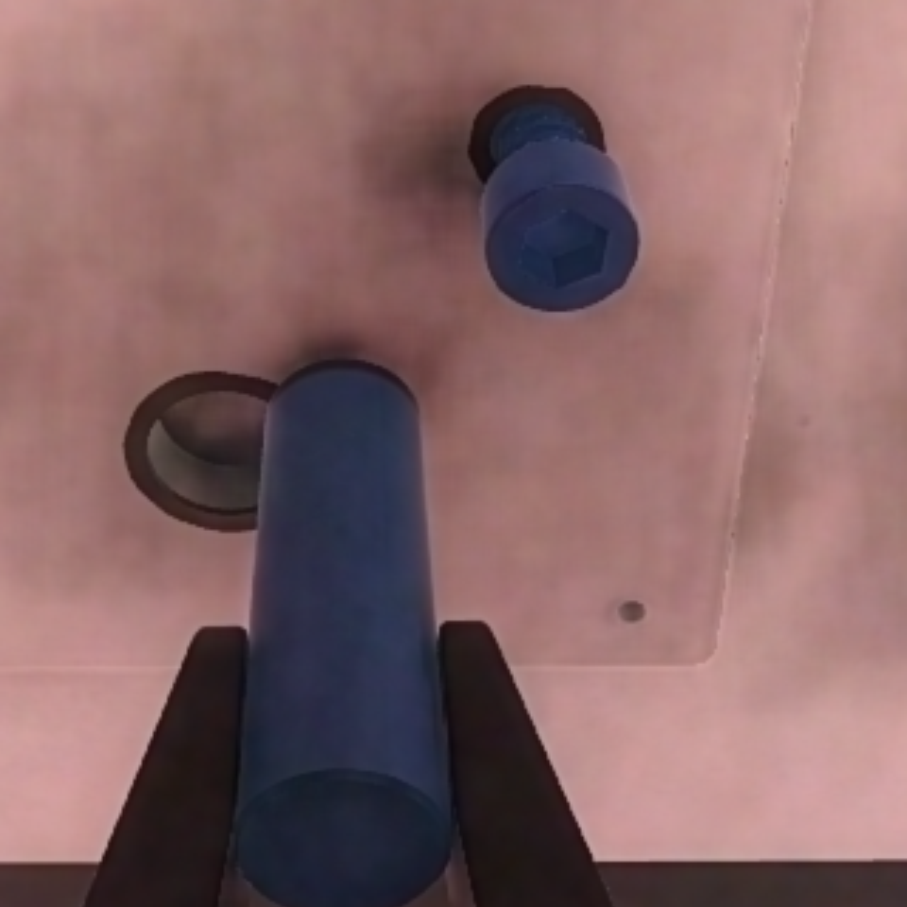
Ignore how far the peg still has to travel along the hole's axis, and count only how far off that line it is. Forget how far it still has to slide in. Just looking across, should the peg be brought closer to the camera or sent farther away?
farther away

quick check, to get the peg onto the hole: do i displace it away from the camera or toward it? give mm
away from the camera, 8.1 mm

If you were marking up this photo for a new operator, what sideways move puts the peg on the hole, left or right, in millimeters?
Left, 12.0 mm

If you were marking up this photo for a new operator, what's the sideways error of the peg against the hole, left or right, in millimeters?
Right, 12.0 mm

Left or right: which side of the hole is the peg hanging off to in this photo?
right
